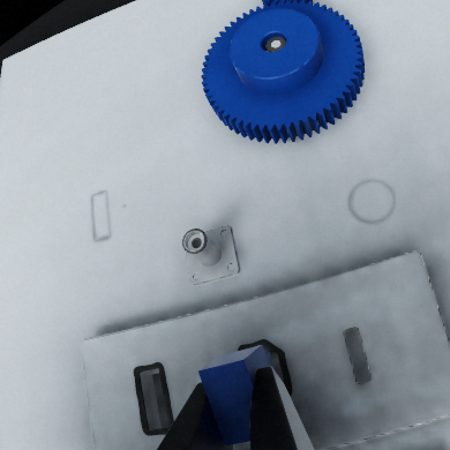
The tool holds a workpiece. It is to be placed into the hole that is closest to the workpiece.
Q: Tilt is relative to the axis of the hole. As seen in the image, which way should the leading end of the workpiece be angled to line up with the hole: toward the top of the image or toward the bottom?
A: bottom

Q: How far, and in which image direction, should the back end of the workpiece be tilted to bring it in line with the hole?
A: 2° to the right
